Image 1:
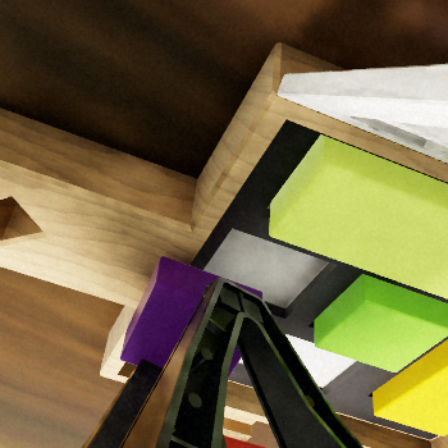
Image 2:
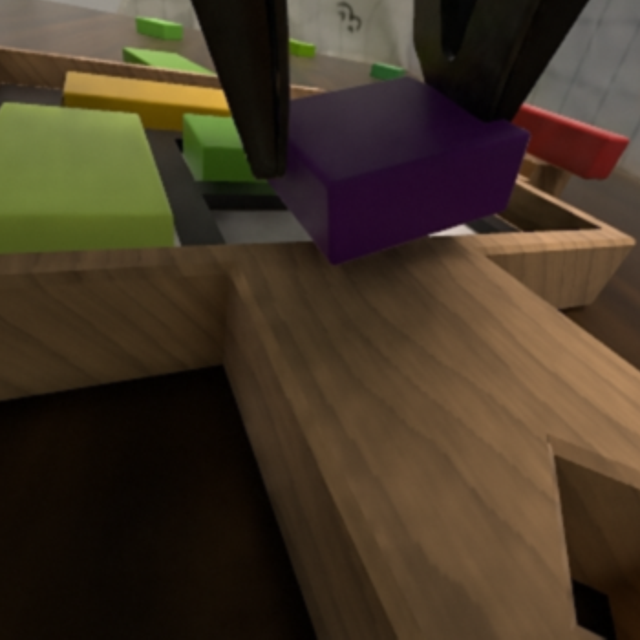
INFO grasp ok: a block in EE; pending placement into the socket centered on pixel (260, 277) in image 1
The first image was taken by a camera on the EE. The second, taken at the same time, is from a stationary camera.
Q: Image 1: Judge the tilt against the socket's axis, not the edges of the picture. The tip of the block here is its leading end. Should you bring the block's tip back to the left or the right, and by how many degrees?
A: The right, 3°

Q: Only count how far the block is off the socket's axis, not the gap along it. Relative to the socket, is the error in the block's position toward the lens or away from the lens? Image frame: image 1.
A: Toward the lens

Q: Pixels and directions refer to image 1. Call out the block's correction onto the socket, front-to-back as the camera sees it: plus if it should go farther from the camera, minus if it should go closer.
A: +0.9 mm

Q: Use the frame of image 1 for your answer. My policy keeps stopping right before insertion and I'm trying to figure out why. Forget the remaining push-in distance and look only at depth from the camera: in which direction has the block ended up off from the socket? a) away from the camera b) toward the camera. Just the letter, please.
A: b

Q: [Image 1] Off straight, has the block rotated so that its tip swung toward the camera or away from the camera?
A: Away from the camera

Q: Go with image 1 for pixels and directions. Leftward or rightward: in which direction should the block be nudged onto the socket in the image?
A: Rightward

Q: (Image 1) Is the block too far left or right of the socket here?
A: left

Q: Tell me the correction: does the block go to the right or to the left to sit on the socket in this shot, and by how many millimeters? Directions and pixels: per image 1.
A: To the right, 16.7 millimeters
